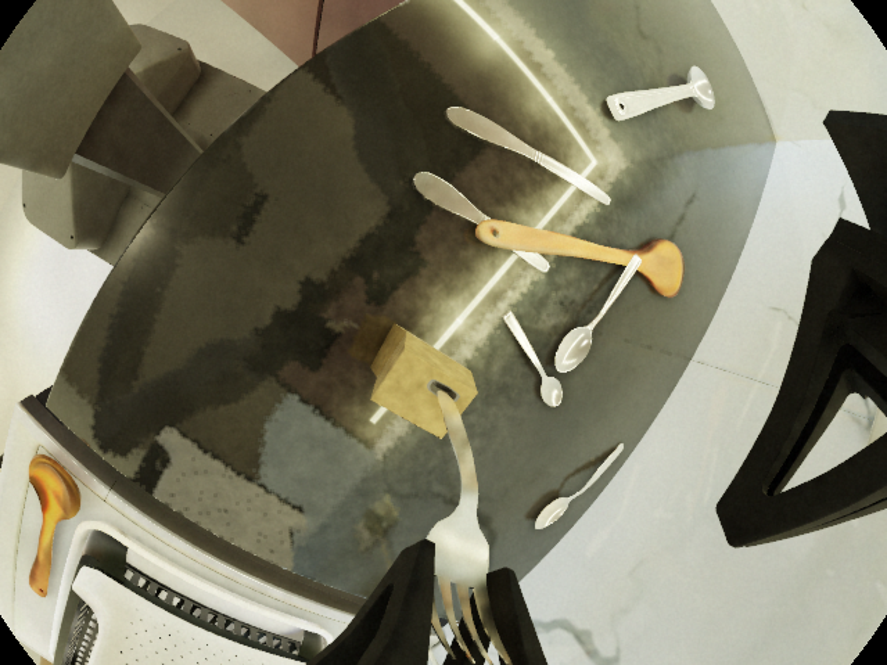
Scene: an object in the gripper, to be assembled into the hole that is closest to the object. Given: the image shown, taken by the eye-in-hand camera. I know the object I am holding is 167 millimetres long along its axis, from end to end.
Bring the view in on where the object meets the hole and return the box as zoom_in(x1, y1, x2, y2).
zoom_in(370, 340, 510, 480)
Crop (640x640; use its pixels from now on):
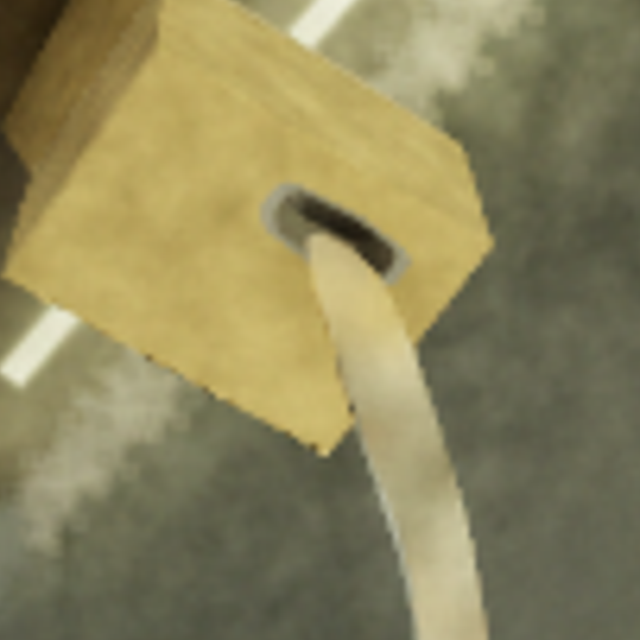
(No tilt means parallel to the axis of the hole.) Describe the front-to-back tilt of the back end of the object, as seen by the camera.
Leaning toward the camera
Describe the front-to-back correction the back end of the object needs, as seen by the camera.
Leaning away from the camera
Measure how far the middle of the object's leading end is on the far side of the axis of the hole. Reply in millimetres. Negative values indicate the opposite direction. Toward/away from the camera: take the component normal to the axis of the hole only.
0.1
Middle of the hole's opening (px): [334, 238]
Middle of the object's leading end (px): [339, 245]
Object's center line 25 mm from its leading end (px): [352, 320]
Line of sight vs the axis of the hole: 26.5°
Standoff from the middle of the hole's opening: 2.2 mm
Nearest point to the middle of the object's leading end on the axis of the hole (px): [335, 245]
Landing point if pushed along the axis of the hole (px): [338, 238]
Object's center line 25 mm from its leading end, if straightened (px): [350, 338]
